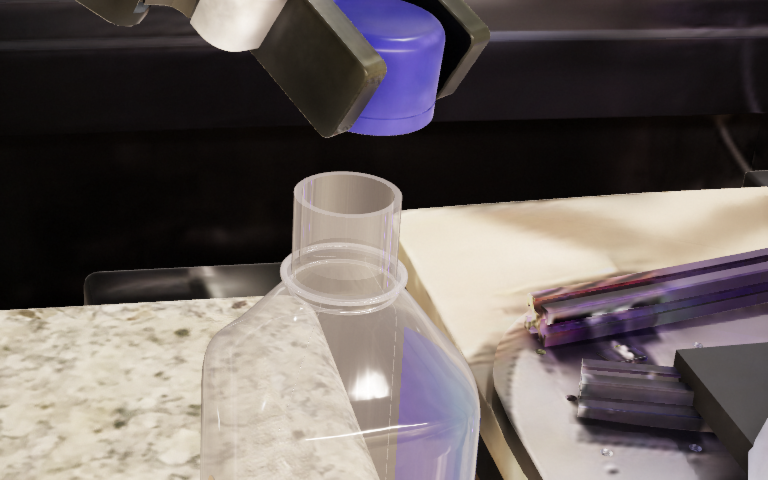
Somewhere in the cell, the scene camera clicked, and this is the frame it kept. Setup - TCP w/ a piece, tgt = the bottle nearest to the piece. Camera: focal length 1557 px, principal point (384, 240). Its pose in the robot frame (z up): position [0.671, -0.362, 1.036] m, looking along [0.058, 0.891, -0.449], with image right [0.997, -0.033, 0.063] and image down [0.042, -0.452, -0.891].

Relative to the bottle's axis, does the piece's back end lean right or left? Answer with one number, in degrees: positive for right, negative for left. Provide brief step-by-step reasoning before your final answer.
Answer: Leading end at (367, 107)
20 mm back along its center line: (378, 25)
If it were straight, that would be at (373, 23)
The difference has a component of 5.4 px right
At about 4.52 px/mm, that's 5.4 / 4.52 = 1.2 mm
Its back end leans asin(1.2 / 20) = 3° that way, so its leading end points left
Final answer: 3
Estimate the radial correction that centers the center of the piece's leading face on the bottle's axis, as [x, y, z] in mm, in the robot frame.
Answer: [-3.3, -1.8, 0.0]
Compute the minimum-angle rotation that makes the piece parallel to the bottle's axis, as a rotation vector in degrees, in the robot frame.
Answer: [-3, -3, 0]
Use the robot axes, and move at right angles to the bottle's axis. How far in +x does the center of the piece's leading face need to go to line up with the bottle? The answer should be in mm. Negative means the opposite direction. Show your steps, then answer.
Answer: Move right ≈ -3.3 mm, along [1.00, -0.04, 0.00]
Move away from the camera ≈ -1.9 mm, along [0.04, 1.00, 0.00]
x: -3.3 × 1.0 + -1.9 × 0.04 = -3.4 mm
Final answer: -3.4
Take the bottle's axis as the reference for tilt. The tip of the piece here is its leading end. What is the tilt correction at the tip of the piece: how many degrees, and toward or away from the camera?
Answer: 3° toward the camera
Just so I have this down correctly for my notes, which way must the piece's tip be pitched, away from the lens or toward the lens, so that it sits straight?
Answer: Toward
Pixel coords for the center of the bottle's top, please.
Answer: (348, 193)
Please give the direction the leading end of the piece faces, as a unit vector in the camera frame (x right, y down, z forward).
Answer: [-0.12, 0.86, 0.49]
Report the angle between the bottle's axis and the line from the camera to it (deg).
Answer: 65 degrees
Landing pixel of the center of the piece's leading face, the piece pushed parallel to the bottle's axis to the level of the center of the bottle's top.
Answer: (362, 191)
